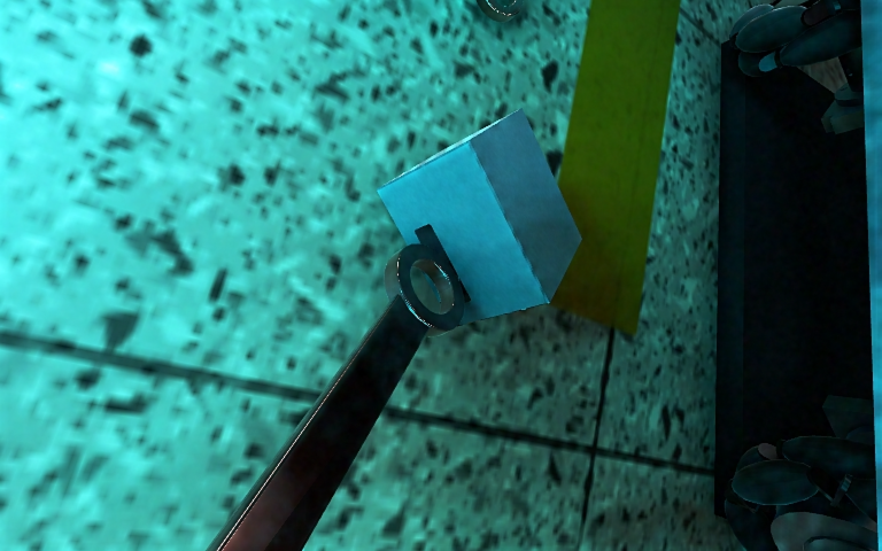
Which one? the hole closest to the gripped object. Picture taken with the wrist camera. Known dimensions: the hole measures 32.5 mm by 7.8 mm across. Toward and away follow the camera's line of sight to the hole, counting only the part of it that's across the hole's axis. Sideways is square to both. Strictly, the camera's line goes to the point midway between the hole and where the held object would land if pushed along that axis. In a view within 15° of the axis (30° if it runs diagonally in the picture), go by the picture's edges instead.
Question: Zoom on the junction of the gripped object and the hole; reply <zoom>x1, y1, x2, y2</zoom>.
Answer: <zoom>150, 160, 530, 540</zoom>
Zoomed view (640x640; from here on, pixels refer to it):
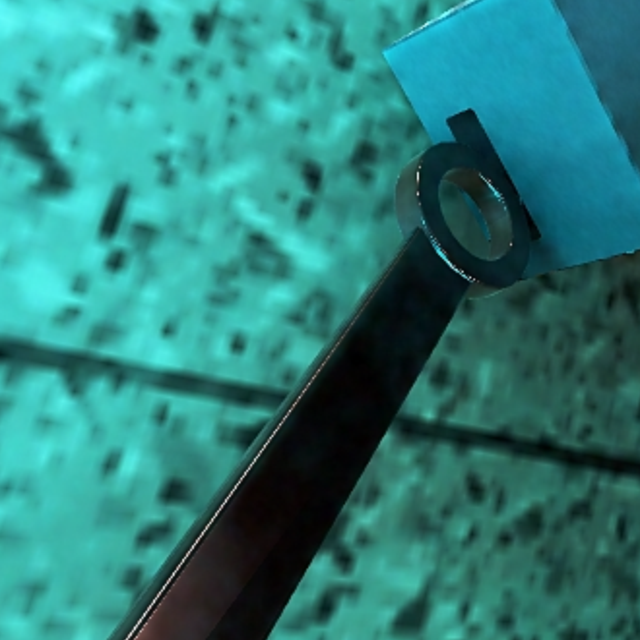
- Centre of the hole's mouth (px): (494, 179)
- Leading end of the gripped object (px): (491, 179)
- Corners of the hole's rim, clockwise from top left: (444, 119), (472, 107), (542, 237), (514, 245)
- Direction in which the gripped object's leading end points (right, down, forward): [0.33, -0.52, 0.79]
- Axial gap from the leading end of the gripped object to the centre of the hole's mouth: 1.0 mm
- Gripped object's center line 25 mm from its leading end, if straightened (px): (435, 236)
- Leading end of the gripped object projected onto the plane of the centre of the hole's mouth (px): (493, 177)

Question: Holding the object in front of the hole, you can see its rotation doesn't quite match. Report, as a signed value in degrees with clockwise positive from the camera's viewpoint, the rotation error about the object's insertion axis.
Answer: -9 degrees

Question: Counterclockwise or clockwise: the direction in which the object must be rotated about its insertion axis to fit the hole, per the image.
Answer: clockwise

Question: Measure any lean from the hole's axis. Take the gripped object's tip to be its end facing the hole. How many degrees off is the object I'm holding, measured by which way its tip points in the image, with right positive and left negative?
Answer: -7°

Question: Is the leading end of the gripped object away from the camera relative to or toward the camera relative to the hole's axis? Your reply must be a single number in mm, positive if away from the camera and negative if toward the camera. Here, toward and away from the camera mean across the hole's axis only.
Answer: -0.3

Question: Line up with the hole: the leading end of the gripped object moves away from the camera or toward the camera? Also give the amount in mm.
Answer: 0.3 mm away
